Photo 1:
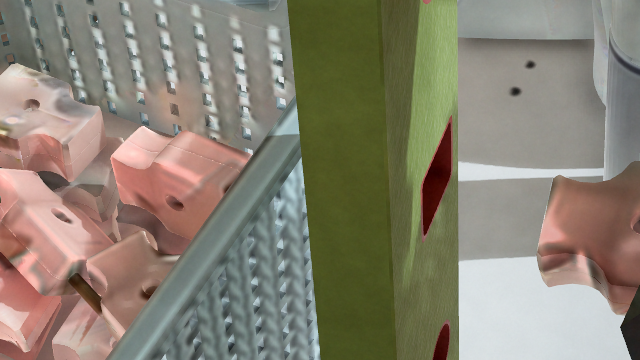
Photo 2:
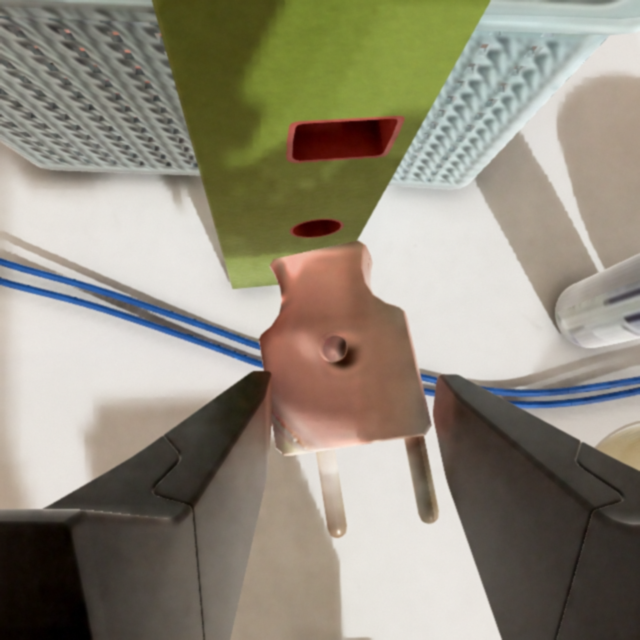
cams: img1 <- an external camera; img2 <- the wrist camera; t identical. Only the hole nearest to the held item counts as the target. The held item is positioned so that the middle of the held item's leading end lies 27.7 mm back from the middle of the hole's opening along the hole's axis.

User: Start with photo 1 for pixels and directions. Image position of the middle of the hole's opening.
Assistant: [437, 179]

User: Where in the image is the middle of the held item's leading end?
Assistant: [546, 230]

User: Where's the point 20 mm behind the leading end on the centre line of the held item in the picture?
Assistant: [636, 238]

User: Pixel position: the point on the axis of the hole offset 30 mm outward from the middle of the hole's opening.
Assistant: [565, 203]

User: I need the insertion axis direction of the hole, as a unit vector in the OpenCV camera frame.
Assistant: [-0.94, -0.18, 0.28]

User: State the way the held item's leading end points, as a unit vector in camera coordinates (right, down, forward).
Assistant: [-0.93, -0.08, 0.36]

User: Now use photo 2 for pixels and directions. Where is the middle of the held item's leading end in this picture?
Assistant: [321, 258]

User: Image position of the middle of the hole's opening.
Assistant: [342, 141]

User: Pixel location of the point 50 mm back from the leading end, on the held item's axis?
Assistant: [356, 483]

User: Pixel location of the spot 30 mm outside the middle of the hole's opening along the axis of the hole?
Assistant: [359, 262]

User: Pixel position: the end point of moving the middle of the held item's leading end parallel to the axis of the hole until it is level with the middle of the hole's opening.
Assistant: [307, 146]

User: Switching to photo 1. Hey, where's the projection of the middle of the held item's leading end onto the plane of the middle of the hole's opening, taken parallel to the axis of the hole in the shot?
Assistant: [427, 207]

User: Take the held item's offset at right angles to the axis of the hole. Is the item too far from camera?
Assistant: No

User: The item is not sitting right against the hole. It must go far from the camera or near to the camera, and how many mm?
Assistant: Far from the camera, by 4.8 mm.

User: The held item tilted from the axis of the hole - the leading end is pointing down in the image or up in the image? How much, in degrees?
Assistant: down, 5°

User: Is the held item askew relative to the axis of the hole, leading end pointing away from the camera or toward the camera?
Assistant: away

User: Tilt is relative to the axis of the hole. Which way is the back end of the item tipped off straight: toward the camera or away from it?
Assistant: The back end is tipped toward the camera.

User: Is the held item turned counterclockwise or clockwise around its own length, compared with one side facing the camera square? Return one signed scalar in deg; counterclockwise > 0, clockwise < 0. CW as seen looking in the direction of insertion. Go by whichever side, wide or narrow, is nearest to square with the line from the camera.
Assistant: -28

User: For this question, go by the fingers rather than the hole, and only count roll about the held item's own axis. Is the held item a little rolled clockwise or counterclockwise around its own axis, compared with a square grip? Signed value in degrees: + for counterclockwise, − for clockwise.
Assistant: 14

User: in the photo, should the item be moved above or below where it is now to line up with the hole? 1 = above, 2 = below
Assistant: 1

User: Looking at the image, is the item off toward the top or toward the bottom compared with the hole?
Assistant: It's off toward the bottom of the image.

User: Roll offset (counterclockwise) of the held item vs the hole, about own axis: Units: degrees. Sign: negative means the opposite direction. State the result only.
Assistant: 18

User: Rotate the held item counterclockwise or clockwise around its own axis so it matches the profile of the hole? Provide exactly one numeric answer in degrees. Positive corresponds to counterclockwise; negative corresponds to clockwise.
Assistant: -18
